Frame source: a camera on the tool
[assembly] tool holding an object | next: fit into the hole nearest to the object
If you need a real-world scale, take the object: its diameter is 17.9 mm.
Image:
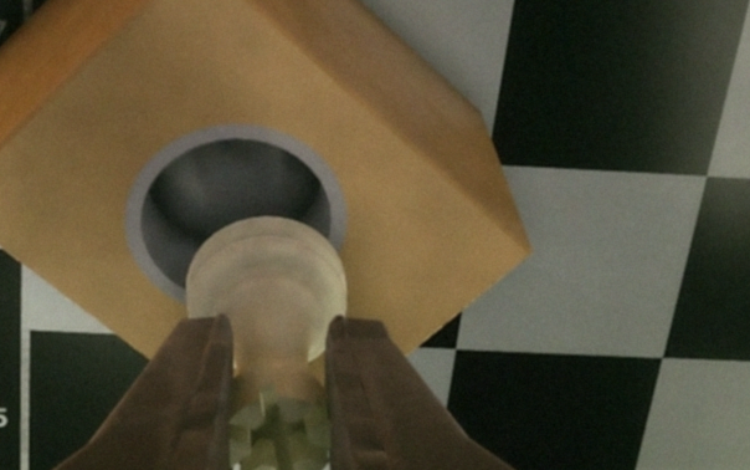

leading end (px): (265, 283)
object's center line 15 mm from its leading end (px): (272, 364)
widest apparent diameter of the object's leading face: 159 px
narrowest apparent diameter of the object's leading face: 132 px
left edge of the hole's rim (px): (140, 227)
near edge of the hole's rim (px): (231, 138)
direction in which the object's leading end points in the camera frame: [-0.05, -0.43, 0.90]
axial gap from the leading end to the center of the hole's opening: 2.5 mm
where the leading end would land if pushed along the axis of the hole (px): (264, 270)
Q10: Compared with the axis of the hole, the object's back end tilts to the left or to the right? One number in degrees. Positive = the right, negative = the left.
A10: 0
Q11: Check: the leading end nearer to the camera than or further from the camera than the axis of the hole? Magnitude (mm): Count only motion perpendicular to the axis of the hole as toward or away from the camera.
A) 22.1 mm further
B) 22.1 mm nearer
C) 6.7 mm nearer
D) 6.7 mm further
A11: D
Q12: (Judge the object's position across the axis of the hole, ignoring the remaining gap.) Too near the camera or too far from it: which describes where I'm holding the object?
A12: Too far from it.
